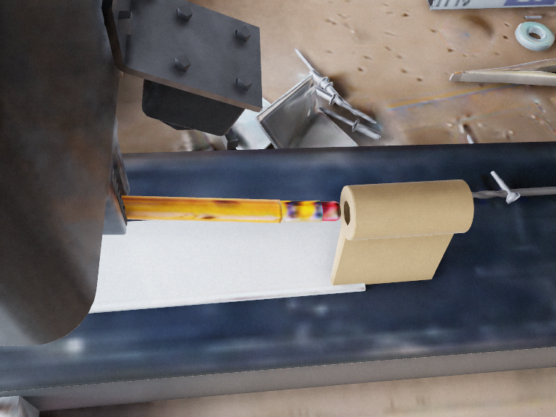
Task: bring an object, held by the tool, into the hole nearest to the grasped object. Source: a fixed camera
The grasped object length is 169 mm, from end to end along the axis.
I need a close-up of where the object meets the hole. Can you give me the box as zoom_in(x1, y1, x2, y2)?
zoom_in(280, 160, 400, 280)
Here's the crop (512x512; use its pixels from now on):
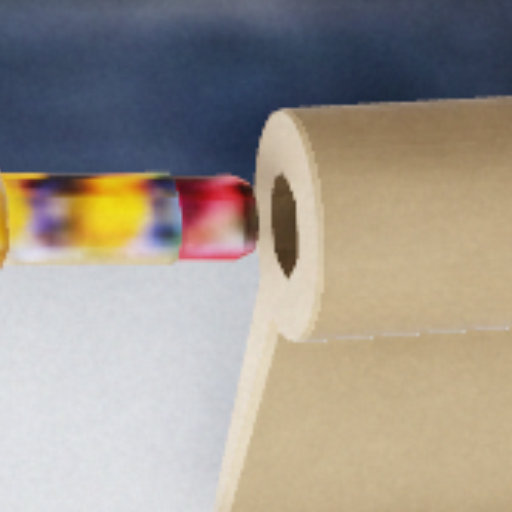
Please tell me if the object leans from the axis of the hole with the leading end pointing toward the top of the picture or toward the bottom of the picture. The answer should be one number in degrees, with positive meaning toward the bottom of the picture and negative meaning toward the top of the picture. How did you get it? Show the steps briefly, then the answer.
Leading end at [251, 219]
20 mm back along its center line: [30, 215]
If it were straight, that would be at [31, 232]
The difference has a component of 16.5 px toward the top of the picture
At about 11.36 px/mm, that's 16.5 / 11.36 = 1.5 mm
Its tail end leans asin(1.5 / 20) = 4° that way, so its leading end points toward the bottom of the picture
Answer: +4
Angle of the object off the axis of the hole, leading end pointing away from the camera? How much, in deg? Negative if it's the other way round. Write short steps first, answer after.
Leading end at [251, 219]
20 mm back along its center line: [30, 215]
If it were straight, that would be at [31, 232]
The difference has a component of 0.3 px further from the camera
At about 1.92 px/mm, that's 0.3 / 1.92 = 0.2 mm
Its tail end leans asin(0.2 / 20) = 1° that way, so its leading end points nearer to the camera
Answer: -1
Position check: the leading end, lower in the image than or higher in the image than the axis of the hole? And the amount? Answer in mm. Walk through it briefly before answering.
Leading end at [251, 219], hole at [284, 225]
Gap along the axis ≈ 2.8 mm
Pushed straight in, it lands at [282, 217]
Its miss has a component of 8.5 px toward the top of the picture
Scale that way ≈ 11.2 px/mm
Offset = 8.5 / 11.2 = 0.8 mm
Answer: 0.8 mm higher
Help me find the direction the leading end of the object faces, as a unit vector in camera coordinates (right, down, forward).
[0.99, 0.02, 0.14]
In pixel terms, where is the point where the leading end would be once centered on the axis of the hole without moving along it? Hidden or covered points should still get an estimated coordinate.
[253, 227]
